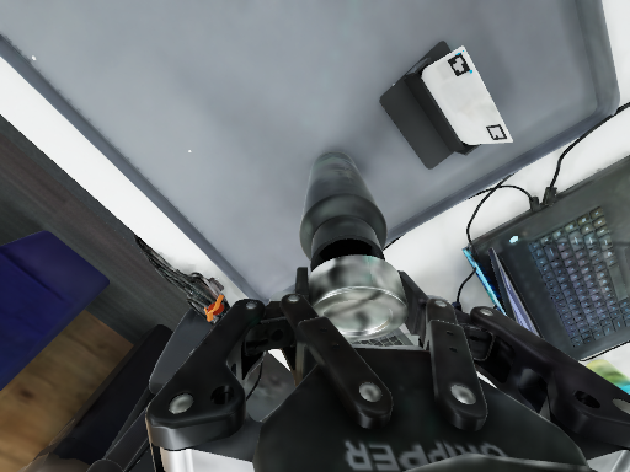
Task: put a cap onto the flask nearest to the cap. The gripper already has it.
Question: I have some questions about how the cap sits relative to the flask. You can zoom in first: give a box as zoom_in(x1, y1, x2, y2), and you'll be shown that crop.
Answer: zoom_in(270, 180, 450, 360)
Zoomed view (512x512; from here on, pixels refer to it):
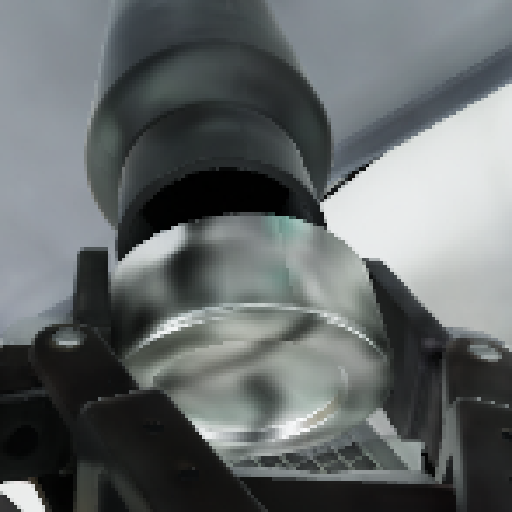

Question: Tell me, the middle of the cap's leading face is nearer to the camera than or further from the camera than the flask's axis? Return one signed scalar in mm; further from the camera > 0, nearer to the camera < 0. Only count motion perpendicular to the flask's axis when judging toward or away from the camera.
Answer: 4.6

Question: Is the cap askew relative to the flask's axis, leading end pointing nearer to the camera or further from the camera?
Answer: nearer

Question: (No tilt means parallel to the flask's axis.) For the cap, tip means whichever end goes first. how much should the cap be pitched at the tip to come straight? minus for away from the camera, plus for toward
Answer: -16°
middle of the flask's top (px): (222, 251)
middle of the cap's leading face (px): (234, 300)
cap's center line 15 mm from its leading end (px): (242, 361)
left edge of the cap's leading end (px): (106, 315)
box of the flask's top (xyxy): [115, 156, 329, 334]
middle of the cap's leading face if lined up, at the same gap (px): (227, 284)
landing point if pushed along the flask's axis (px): (229, 266)
